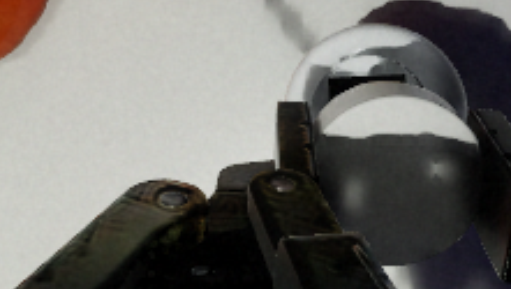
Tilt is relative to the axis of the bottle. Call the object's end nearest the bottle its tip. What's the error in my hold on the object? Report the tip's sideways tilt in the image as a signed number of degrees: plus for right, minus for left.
-11°
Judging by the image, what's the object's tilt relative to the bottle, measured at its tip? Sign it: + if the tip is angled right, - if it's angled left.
-11°
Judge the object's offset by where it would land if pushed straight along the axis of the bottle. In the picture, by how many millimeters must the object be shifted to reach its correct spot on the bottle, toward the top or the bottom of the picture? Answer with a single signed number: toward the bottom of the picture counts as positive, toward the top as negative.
-10 mm
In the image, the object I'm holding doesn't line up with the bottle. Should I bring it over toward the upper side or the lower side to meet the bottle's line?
upper
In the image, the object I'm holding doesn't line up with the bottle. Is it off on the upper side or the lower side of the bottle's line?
lower
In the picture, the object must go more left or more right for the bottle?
More left
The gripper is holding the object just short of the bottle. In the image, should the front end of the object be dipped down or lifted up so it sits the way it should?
down
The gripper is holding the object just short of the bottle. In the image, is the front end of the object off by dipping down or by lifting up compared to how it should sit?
up
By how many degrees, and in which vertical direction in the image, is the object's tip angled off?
18° up
